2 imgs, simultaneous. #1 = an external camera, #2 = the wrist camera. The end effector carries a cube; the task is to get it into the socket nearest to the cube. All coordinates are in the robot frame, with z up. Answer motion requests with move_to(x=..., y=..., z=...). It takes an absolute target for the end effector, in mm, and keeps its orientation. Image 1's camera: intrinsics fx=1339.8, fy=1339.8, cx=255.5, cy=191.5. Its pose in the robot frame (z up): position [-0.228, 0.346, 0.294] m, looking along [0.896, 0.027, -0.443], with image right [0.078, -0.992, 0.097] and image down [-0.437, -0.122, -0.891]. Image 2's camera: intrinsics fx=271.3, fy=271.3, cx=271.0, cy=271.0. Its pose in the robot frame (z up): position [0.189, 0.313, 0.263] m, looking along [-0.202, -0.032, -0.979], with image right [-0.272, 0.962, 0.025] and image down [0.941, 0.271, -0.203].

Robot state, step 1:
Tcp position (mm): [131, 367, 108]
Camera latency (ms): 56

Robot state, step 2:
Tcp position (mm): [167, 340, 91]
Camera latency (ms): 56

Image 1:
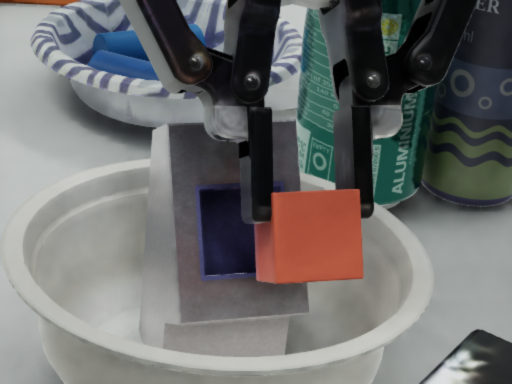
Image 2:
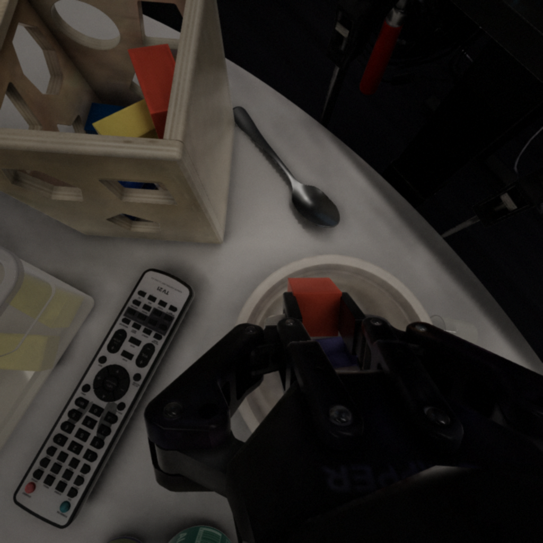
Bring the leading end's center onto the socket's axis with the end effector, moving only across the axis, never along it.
move_to(x=164, y=353, z=94)

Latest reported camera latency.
56 ms
